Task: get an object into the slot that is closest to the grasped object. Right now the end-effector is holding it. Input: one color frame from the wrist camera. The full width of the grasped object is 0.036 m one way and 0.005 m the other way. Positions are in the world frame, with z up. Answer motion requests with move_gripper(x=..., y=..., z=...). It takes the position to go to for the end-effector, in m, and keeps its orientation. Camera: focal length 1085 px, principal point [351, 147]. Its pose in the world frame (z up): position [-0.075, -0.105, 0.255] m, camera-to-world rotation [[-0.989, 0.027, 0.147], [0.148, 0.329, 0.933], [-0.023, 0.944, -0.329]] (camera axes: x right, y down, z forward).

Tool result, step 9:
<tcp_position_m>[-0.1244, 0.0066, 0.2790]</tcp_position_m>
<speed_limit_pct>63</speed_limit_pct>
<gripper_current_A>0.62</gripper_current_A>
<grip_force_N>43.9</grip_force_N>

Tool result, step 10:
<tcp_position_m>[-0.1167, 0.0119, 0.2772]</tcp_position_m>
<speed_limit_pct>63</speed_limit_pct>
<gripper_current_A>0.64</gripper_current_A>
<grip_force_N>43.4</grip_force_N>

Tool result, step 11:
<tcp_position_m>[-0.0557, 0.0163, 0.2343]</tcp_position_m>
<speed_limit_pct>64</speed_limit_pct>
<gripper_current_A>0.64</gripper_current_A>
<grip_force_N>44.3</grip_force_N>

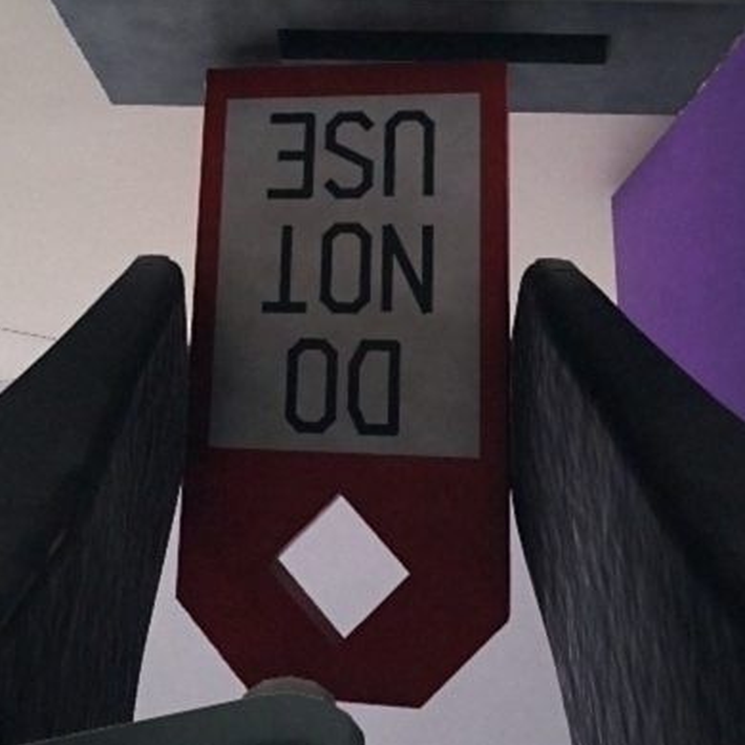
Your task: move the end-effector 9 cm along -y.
move_gripper(x=-0.0557, y=-0.0737, z=0.2343)
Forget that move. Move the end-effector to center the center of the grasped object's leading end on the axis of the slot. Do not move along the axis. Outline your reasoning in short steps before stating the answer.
Now at [-0.0557, 0.0163, 0.2343]
Move by [-0.0108, -0.0003, 0.0000]
x: -0.0557 - 0.0108 = -0.0665
y: 0.0163 - 0.0003 = 0.0160
z: 0.2343 + 0.0000 = 0.2343
=> move_gripper(x=-0.0665, y=0.0160, z=0.2343)
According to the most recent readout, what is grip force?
44.3 N
